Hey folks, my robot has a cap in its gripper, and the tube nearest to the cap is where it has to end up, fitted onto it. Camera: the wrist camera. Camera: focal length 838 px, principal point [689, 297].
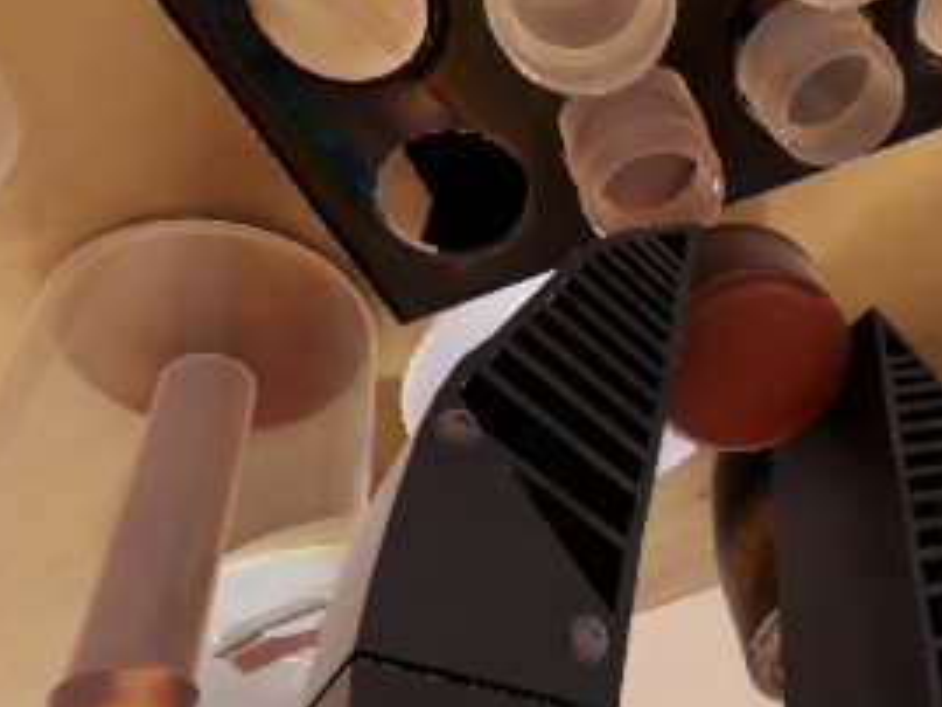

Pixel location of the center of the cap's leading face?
[726, 315]
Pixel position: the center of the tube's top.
[658, 204]
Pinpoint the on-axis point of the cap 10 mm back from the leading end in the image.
[740, 348]
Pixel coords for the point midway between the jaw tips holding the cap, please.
[739, 317]
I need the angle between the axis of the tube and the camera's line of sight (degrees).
36
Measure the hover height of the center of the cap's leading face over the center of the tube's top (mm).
35.7
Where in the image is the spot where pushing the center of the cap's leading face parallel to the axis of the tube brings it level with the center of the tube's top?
[675, 188]
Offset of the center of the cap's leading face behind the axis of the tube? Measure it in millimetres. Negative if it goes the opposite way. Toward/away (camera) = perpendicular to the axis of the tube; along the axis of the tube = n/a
-2.0
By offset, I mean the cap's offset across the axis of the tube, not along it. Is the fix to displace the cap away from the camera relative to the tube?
Yes
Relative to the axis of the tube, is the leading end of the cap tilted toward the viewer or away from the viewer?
Away
